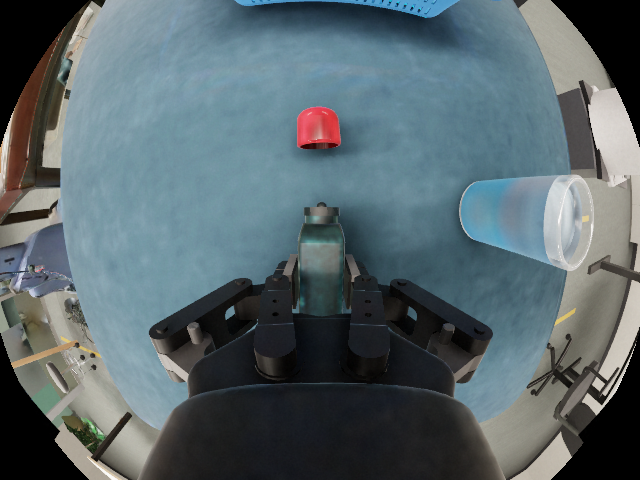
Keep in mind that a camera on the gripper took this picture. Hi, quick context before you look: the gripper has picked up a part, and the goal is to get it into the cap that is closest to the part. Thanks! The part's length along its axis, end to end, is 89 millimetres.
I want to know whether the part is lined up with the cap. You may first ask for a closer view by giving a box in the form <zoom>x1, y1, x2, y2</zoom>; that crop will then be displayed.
<zoom>140, 50, 420, 330</zoom>
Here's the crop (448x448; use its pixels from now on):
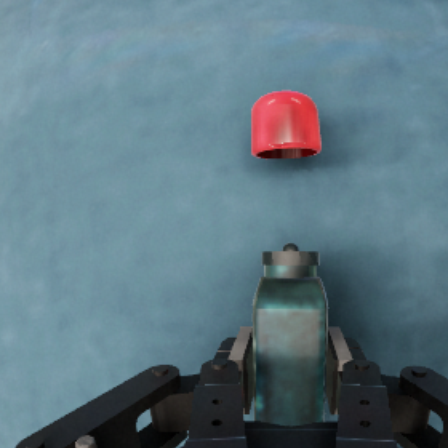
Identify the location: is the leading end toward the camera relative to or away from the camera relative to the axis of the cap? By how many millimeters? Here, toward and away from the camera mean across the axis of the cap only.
Hard to tell from this view: probably between 13.0 mm toward and 3.0 mm away. I'd look again from closer, or from another side.
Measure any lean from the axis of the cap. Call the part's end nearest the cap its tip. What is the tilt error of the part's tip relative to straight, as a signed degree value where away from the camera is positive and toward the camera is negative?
+7°
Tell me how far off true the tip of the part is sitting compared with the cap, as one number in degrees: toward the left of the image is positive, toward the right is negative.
-3°
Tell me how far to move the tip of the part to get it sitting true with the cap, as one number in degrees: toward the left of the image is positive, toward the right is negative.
3°
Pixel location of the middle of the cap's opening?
(286, 153)
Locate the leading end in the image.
(290, 242)
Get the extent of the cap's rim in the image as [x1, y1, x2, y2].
[256, 147, 316, 158]
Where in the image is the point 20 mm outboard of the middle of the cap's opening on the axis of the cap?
(289, 201)
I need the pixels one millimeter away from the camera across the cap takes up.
0.4
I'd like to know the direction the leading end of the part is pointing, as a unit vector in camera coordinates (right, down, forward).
[0.01, -0.99, -0.11]
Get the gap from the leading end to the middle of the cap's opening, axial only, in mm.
36.7
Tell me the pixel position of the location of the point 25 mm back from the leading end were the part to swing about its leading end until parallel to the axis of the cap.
(293, 303)
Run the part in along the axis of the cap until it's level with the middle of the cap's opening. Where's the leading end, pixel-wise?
(286, 152)
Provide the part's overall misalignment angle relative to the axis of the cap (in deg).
7
